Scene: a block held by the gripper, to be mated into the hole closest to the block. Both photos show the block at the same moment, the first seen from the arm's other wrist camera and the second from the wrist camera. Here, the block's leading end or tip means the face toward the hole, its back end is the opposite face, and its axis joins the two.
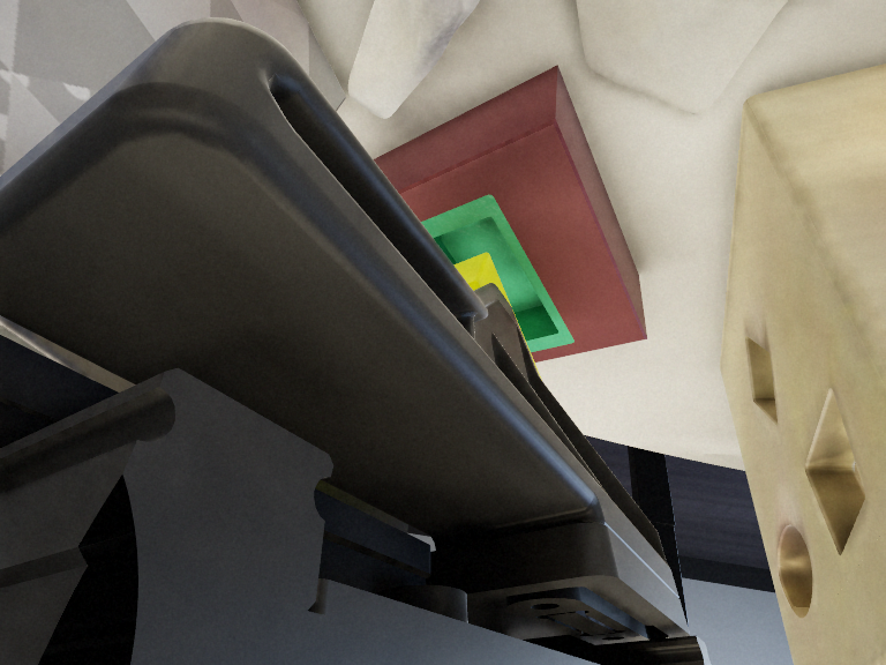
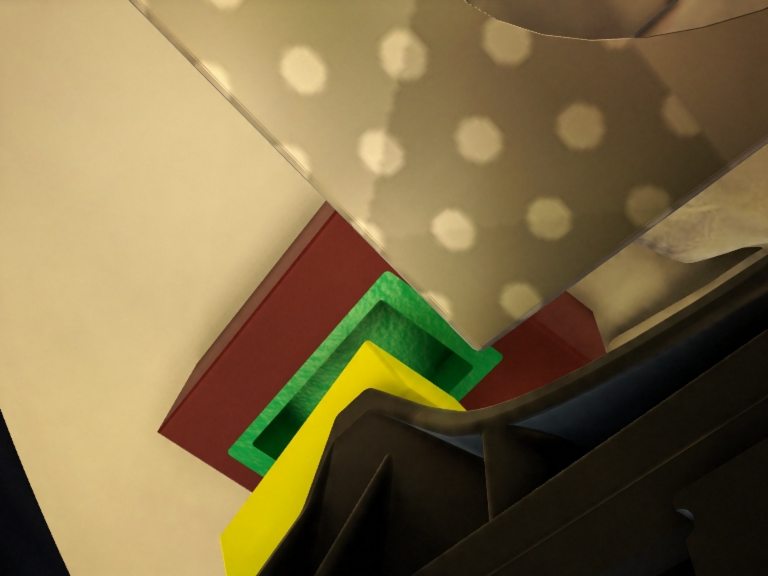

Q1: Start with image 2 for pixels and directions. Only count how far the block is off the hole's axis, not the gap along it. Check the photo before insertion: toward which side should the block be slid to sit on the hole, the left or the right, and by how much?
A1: The right, 1.5 mm

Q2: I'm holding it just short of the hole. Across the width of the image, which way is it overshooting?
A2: To the left.

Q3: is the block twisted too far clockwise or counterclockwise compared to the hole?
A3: clockwise

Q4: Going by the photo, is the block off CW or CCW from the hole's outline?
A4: It's off 2° CW.

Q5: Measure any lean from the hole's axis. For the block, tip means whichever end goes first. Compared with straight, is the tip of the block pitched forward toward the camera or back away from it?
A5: The tip is pitched back away from the camera.

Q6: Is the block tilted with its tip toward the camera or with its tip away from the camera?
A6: It's tilted 15° with its tip away from the camera.

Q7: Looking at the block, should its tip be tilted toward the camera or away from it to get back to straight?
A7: toward

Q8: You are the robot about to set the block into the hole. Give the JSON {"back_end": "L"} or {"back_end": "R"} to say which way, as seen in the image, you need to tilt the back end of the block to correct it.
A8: {"back_end": "L"}

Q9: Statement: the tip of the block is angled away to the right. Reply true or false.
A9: false

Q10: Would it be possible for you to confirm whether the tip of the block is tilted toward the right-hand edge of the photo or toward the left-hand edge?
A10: It is tilted toward the left-hand edge.
